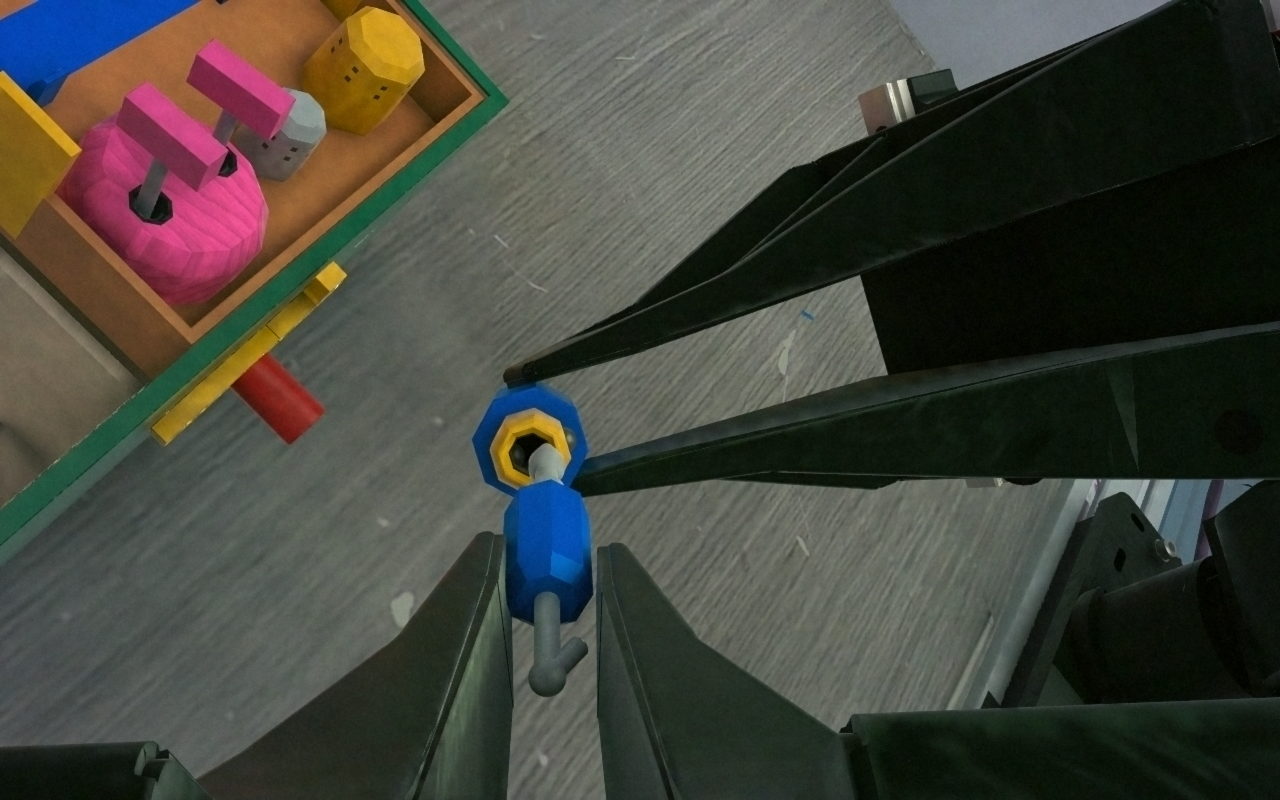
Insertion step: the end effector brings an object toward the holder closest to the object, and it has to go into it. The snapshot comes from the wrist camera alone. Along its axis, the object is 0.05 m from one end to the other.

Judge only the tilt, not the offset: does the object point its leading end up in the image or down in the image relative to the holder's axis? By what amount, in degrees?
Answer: Up, 20 degrees
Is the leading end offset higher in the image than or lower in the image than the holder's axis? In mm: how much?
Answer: Higher, 3.6 mm
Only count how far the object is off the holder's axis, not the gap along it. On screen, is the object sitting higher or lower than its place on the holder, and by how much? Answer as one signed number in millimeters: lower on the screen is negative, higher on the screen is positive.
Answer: +3.6 mm
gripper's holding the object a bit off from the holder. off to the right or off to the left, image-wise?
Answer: to the right
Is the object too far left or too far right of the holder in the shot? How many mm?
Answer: Right, 2.5 mm
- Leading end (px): x=546, y=448
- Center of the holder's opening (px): x=530, y=455
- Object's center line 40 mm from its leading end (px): x=547, y=629
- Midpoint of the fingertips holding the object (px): x=543, y=529
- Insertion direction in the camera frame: [-0.06, -0.08, 1.00]
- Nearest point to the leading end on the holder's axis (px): x=527, y=477
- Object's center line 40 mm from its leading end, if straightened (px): x=543, y=495
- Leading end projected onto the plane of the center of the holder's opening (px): x=547, y=430
